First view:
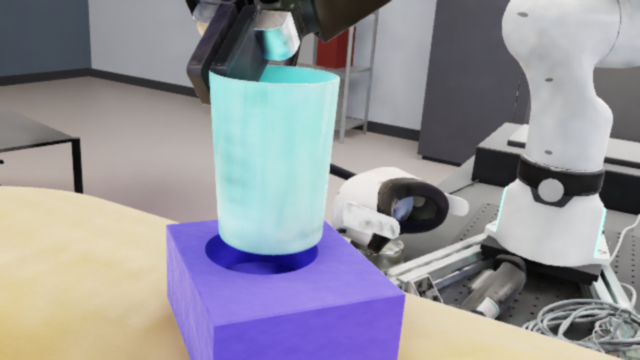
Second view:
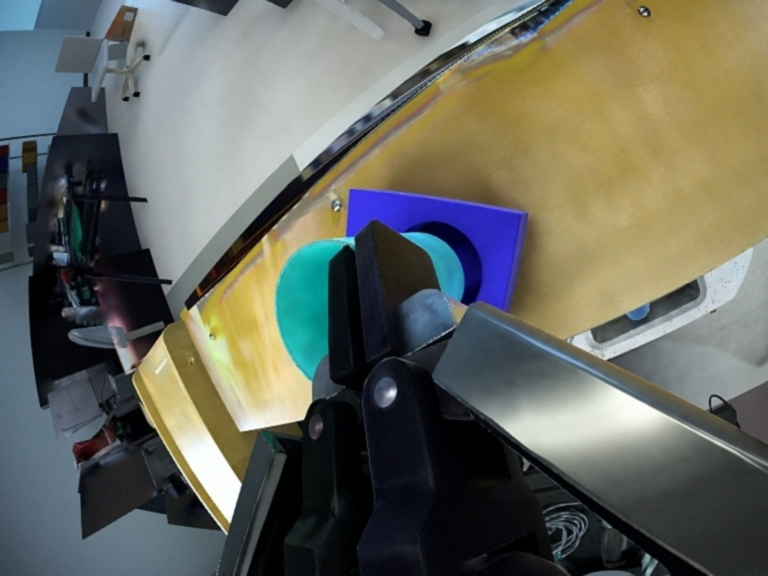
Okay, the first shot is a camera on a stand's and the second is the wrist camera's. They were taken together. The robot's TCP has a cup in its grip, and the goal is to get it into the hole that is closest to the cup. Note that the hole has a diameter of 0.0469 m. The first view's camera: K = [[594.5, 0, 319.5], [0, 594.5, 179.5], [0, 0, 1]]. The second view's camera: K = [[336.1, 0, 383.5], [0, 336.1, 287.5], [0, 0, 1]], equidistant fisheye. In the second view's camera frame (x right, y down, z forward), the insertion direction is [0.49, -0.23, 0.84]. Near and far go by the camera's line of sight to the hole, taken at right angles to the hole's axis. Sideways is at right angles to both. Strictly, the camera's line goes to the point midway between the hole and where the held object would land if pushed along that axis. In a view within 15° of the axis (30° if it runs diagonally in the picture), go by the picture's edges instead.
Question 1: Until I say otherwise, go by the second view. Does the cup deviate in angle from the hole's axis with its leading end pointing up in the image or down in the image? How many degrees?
0°
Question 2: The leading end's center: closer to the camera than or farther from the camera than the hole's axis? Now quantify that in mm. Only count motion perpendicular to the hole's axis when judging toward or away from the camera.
farther, 3.7 mm
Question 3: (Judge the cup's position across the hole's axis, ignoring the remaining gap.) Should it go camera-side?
Yes.
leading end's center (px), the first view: (270, 233)
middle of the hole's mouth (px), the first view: (262, 248)
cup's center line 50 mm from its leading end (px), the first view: (276, 113)
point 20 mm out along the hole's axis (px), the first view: (264, 203)
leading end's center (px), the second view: (420, 279)
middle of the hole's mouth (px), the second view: (432, 272)
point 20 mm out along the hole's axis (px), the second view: (415, 281)
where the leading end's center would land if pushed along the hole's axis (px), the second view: (426, 275)
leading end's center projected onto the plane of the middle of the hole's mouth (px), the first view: (269, 250)
